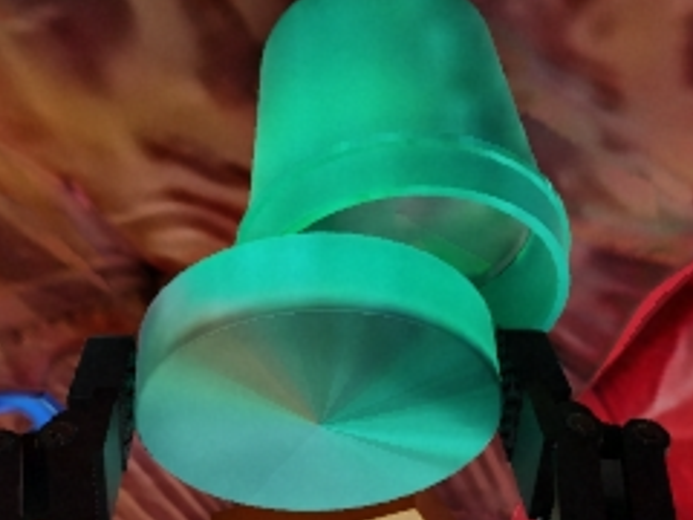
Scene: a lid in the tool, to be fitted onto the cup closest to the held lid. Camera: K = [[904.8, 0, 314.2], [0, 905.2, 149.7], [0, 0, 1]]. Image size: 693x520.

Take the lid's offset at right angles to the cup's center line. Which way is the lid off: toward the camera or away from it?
Away from the camera, 8.4 mm.
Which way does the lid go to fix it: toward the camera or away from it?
Toward the camera, 8.4 mm.
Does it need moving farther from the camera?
No.
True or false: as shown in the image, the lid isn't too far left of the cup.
False
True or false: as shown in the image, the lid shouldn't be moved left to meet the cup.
True
